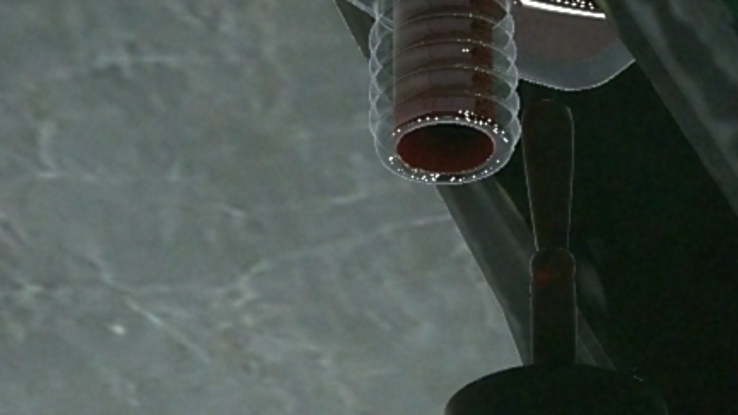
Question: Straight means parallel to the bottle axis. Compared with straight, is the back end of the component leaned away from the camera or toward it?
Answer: Toward the camera
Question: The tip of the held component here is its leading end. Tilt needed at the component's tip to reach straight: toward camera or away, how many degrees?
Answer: Toward, 2°
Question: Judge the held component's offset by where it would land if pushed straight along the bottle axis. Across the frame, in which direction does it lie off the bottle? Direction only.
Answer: right
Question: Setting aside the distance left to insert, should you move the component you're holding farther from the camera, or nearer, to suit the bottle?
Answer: Farther
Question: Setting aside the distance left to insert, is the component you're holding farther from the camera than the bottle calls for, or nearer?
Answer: Nearer
